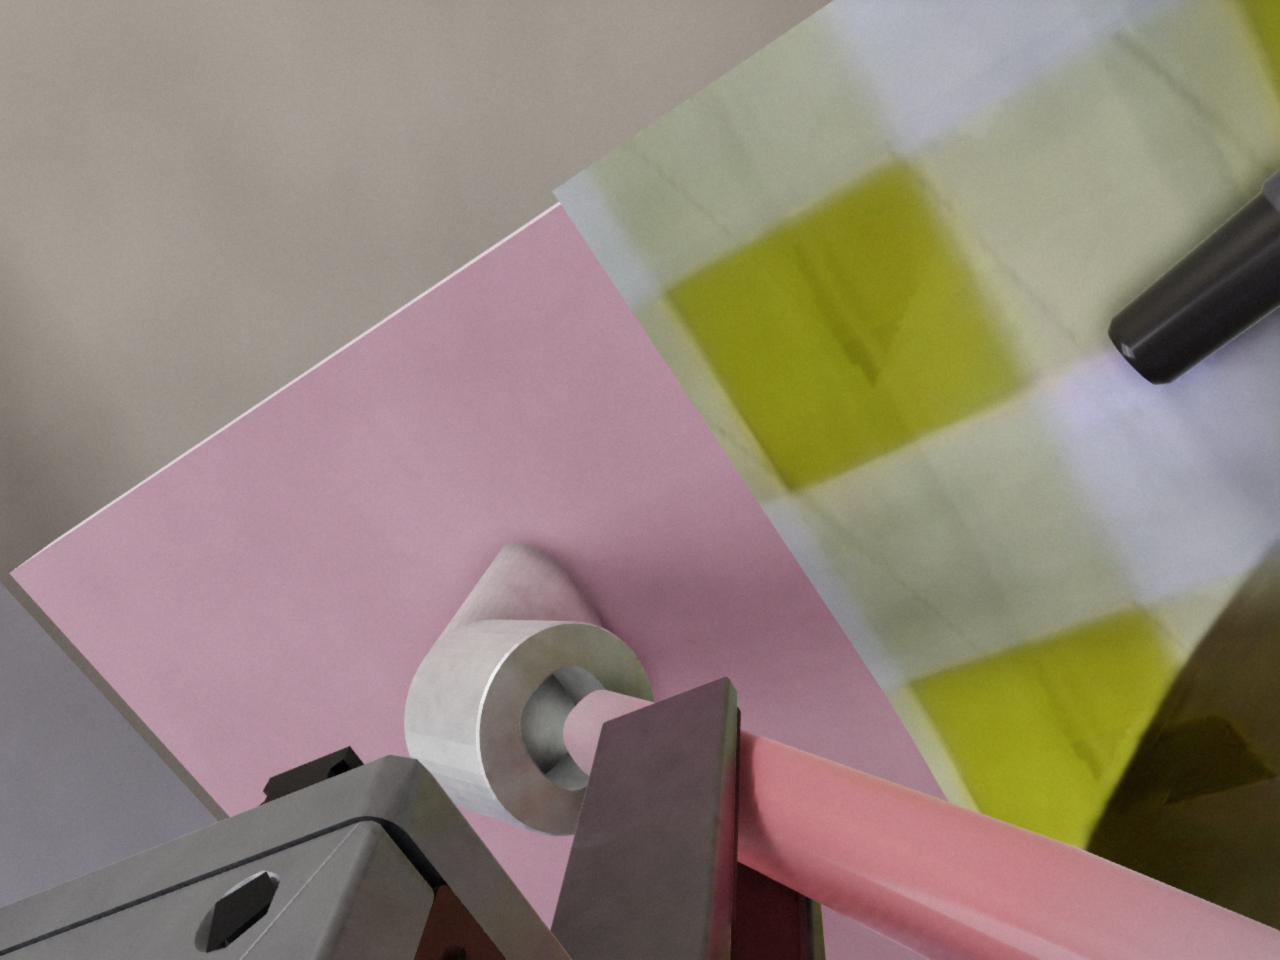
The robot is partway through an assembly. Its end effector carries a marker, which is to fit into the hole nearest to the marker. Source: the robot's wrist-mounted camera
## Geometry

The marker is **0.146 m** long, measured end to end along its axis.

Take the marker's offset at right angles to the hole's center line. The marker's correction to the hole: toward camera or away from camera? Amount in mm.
Toward camera, 1.6 mm.
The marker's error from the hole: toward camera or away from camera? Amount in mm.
Away from camera, 1.6 mm.
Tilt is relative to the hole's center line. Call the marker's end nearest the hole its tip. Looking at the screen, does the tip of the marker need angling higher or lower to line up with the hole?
Lower
